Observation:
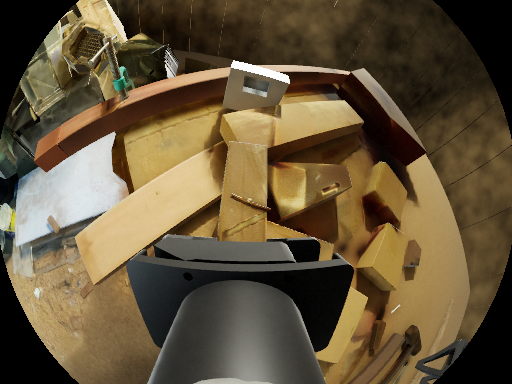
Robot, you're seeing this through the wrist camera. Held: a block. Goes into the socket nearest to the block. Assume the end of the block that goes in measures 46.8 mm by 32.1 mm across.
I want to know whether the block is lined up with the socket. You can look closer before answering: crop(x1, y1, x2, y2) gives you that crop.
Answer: crop(140, 10, 410, 280)
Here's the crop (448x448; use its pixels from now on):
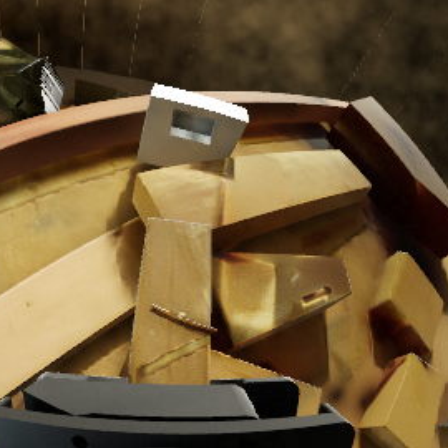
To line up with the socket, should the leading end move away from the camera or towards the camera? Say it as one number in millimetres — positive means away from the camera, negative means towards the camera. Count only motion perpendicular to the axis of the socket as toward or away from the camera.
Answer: 0
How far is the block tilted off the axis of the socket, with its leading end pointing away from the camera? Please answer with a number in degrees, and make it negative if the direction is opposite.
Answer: 2
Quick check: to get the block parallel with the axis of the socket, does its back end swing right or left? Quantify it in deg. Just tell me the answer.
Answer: 0°
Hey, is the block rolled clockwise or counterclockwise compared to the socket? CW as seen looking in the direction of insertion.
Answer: Counterclockwise
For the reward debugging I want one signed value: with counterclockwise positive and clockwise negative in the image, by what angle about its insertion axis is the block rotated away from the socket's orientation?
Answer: 8°
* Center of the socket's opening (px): (192, 127)
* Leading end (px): (180, 234)
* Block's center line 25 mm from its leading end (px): (177, 263)
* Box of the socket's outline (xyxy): [169, 108, 216, 144]
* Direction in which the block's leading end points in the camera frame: [0.06, -0.90, 0.43]
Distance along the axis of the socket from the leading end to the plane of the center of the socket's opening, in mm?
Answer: Hard to tell at this size: probably 121 to 154 mm. A closer look would settle it.
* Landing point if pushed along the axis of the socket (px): (192, 127)
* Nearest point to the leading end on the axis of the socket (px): (179, 234)
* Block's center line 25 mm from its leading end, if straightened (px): (176, 264)
